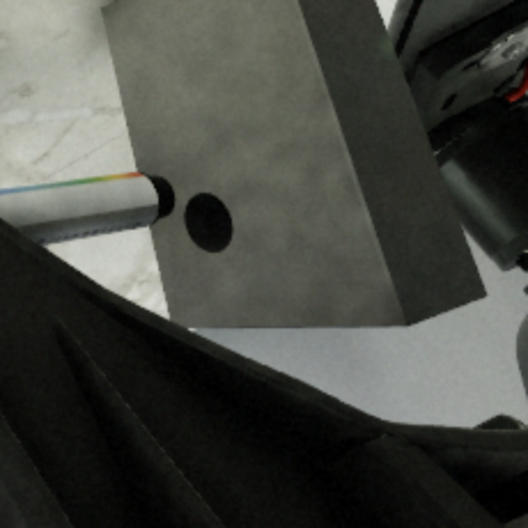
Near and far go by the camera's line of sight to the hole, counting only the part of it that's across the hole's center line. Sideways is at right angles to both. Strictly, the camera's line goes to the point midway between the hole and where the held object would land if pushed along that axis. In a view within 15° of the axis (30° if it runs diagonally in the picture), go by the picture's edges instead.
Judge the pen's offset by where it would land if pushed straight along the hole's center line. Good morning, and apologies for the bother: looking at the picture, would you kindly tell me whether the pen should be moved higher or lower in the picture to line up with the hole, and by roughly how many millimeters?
Lower, by 6.7 mm
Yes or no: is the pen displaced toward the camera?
Yes
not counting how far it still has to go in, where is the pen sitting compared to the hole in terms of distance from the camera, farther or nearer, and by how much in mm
nearer, 3.2 mm
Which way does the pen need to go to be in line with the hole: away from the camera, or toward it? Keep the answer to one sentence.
It needs to go away from the camera.
